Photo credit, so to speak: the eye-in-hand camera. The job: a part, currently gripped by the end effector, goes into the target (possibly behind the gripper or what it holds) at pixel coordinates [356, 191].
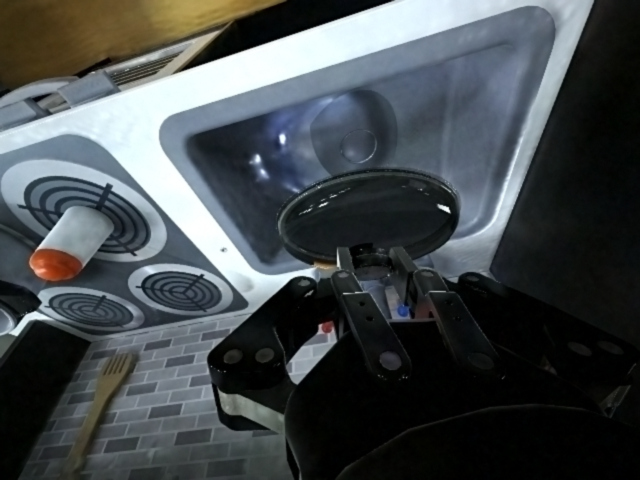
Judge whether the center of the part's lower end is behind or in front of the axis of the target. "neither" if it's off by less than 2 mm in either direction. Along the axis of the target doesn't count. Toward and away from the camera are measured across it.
In front
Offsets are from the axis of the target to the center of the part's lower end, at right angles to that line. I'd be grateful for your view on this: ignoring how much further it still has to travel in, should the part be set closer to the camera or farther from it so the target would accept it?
farther
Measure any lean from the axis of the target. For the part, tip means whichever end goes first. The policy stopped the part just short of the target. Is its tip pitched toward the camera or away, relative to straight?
Its tip is pitched toward the camera.
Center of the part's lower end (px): [364, 224]
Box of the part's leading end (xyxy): [276, 164, 459, 257]
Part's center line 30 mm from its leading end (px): [369, 265]
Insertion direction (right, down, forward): [-0.06, -0.73, 0.68]
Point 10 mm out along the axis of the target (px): [358, 198]
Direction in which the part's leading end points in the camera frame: [-0.03, -0.90, 0.43]
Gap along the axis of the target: 51 mm
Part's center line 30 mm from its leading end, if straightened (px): [372, 258]
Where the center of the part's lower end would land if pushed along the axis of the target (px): [353, 181]
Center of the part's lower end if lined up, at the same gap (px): [367, 233]
